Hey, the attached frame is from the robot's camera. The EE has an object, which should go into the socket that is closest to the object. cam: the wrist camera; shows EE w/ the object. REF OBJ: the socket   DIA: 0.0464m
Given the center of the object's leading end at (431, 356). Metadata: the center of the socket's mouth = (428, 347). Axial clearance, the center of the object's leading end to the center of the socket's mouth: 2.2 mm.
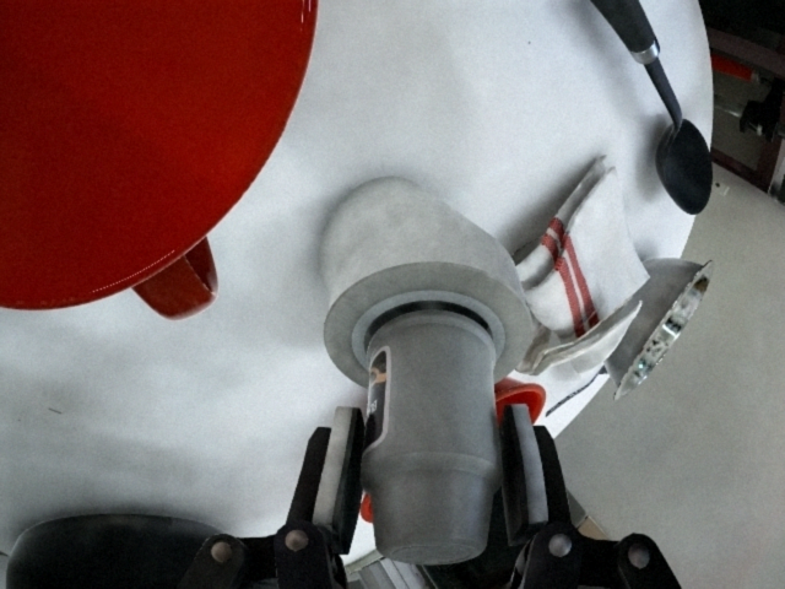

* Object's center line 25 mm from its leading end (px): (432, 413)
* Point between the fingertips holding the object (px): (431, 417)
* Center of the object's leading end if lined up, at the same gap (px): (428, 352)
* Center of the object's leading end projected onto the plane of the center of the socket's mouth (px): (431, 351)
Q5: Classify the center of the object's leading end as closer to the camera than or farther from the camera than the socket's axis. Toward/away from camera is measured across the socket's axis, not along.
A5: Farther
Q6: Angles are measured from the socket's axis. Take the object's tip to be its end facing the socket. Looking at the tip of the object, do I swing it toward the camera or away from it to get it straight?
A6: Toward
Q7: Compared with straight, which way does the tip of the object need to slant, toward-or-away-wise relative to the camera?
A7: Toward the camera
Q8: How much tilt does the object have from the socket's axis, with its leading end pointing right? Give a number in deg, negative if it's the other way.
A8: 0
